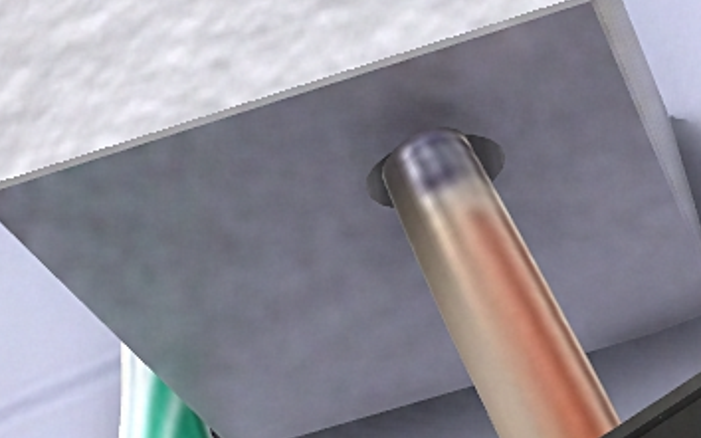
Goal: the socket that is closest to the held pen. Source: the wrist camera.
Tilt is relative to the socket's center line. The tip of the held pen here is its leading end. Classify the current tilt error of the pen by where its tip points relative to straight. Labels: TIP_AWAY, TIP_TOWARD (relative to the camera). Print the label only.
TIP_AWAY
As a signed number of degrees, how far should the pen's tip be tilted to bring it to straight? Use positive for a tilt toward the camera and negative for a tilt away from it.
+7.4°
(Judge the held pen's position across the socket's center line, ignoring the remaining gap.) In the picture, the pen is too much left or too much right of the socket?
Too much left
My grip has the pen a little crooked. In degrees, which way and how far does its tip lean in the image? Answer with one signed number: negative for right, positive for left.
12.3°
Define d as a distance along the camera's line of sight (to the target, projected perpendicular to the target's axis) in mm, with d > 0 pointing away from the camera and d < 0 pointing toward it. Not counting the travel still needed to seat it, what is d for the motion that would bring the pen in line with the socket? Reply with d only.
8.1
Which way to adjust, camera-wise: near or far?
Far.
